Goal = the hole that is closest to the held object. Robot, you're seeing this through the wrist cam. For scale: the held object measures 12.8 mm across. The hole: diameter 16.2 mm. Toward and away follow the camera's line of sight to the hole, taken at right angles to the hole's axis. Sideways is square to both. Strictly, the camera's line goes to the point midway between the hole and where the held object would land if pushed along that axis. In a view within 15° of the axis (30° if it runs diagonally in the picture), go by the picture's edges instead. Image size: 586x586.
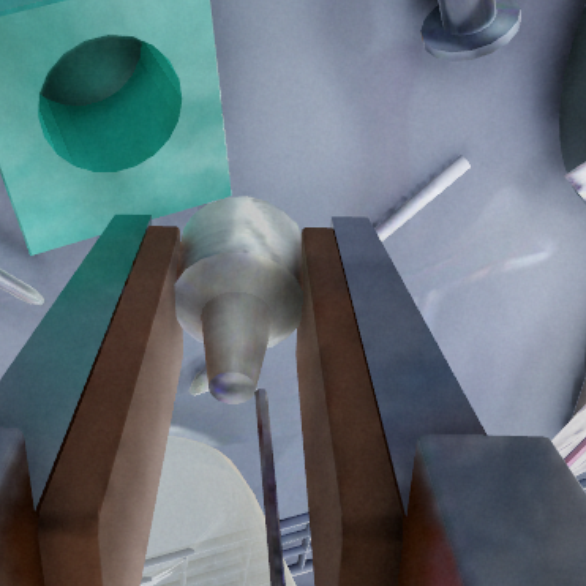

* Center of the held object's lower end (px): [242, 248]
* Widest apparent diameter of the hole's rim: 147 px
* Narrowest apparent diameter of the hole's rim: 134 px
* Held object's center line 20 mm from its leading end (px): [232, 390]
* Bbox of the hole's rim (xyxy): [38, 35, 181, 172]
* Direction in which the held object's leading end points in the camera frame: [0.06, -0.71, 0.70]

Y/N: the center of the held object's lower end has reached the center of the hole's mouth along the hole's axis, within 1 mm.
No
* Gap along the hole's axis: 19.3 mm
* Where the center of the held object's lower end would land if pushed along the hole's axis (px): [185, 155]
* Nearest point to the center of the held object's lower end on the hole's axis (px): [161, 202]

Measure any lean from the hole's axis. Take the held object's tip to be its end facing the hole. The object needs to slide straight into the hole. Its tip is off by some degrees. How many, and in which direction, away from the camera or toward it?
9.7 degrees, away from the camera.

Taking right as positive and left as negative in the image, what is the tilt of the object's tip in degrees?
21.1°

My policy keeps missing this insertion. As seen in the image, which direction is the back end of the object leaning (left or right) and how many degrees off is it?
Left, 21.1 degrees

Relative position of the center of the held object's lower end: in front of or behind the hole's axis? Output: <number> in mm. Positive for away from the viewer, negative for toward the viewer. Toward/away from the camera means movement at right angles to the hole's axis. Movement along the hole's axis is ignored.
10.3

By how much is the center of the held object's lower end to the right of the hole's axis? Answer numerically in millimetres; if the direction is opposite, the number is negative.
4.7

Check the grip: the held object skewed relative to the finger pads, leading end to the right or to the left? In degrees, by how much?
1.2 deg right
